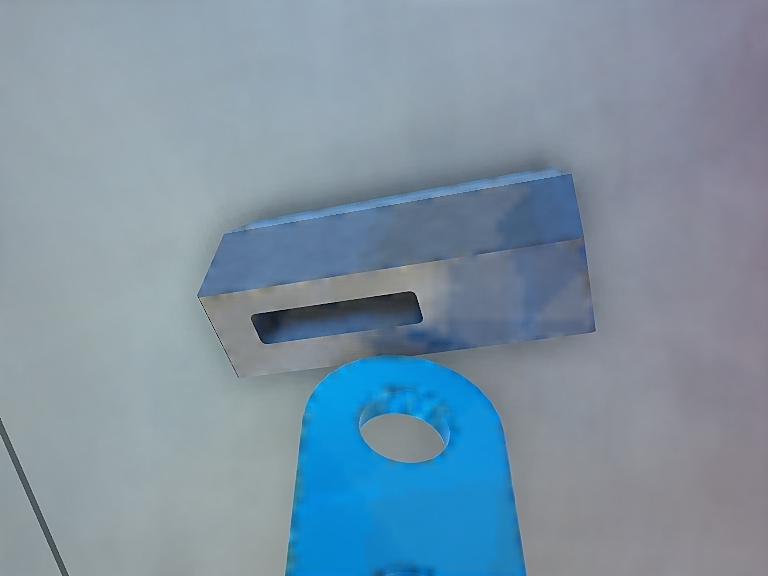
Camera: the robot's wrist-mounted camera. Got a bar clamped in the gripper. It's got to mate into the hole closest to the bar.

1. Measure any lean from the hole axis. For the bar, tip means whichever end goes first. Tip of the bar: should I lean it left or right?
Right.
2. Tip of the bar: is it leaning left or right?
Left.
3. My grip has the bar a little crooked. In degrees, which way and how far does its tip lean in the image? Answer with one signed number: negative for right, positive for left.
4.9°
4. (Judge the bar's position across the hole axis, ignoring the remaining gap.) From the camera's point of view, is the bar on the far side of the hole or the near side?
The far side
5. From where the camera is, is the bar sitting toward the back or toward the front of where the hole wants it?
back
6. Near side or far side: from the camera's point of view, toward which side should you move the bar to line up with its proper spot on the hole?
Near side
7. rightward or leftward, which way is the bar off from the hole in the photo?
rightward
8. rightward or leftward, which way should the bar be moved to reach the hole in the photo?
leftward
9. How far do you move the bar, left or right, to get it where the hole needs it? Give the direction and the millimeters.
14 mm left
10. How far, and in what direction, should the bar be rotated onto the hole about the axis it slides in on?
21.4 degrees counterclockwise
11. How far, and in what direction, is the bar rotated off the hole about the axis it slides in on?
21.4 degrees clockwise
